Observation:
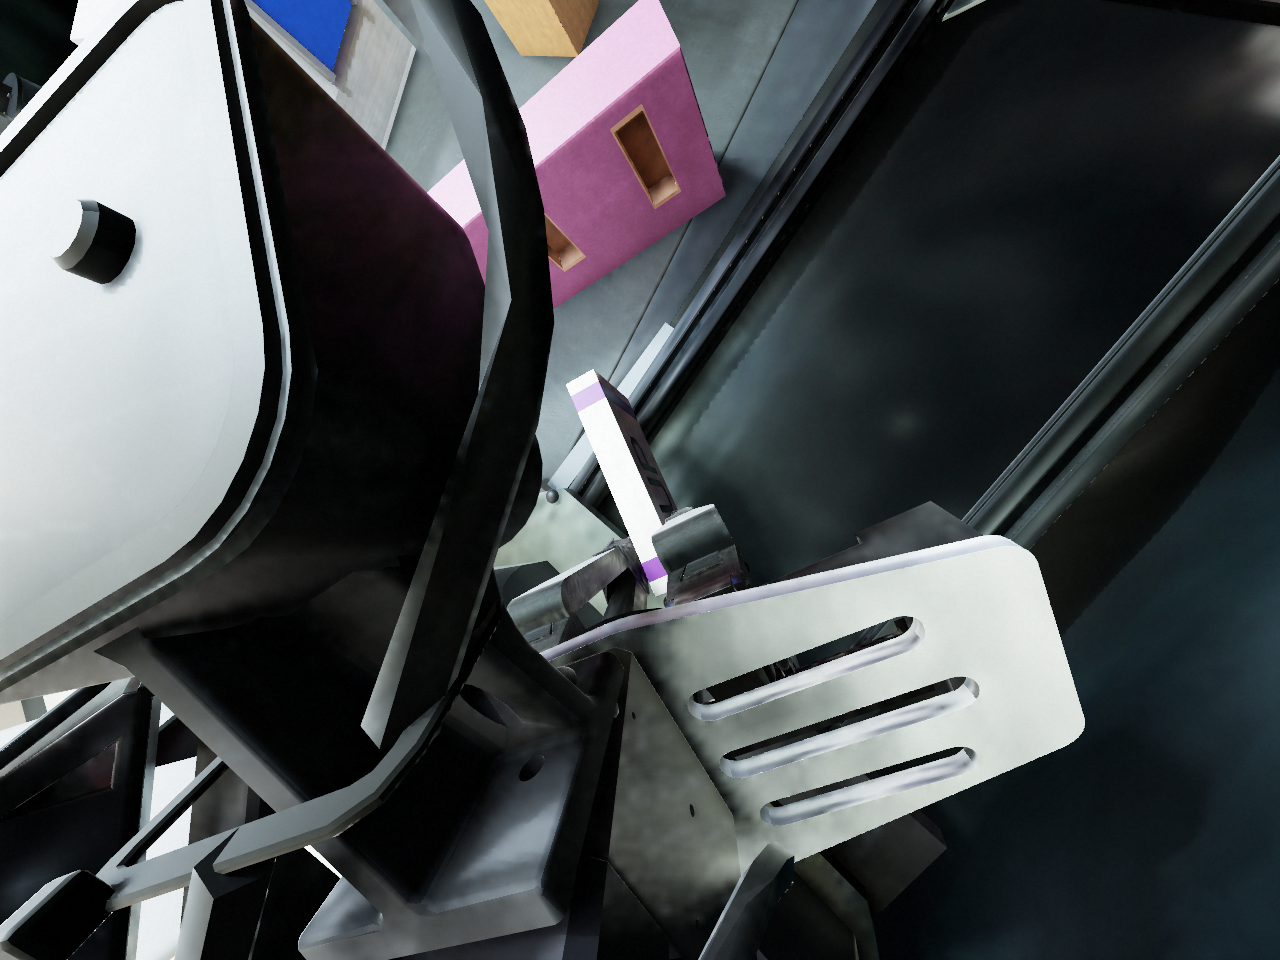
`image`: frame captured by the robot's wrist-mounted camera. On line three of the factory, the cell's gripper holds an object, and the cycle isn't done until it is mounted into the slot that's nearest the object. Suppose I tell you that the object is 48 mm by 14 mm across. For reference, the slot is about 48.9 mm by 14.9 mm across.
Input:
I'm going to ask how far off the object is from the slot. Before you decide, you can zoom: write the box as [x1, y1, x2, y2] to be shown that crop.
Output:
[260, 140, 900, 780]
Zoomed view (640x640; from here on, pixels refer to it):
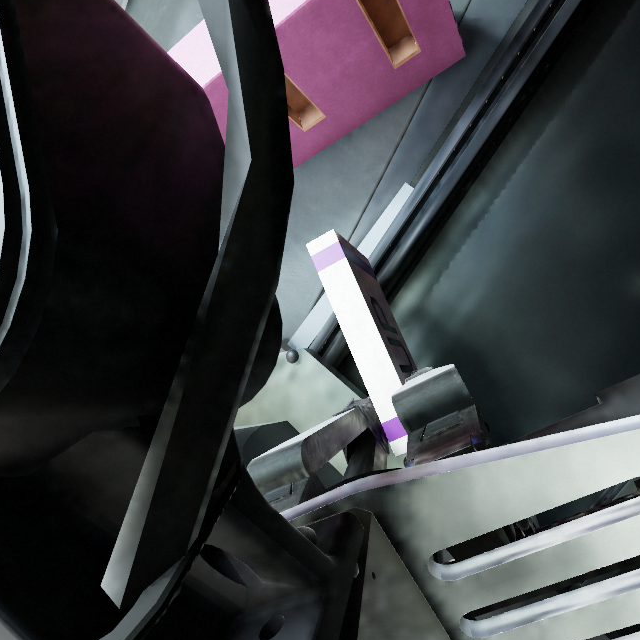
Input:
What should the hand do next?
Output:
Swing the object's tail end 5° to the left, pivoting on its leading end. Twist it 8° anticlockwise, as seen from its tail end. Move the object 7.5 mm further from the camera. Then slide it straight in.
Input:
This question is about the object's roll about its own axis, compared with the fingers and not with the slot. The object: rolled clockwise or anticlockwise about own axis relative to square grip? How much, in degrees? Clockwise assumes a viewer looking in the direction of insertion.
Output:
0°
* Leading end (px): (339, 252)
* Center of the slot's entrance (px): (288, 98)
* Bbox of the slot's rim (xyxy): [247, 59, 323, 129]
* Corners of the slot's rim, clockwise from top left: (247, 77), (270, 59), (323, 115), (303, 129)
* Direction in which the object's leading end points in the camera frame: [-0.39, -0.90, 0.18]
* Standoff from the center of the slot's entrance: 98.2 mm
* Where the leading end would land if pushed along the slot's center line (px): (283, 87)
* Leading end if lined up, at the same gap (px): (342, 257)
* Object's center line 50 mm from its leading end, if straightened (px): (372, 348)
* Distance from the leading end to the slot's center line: 7.5 mm
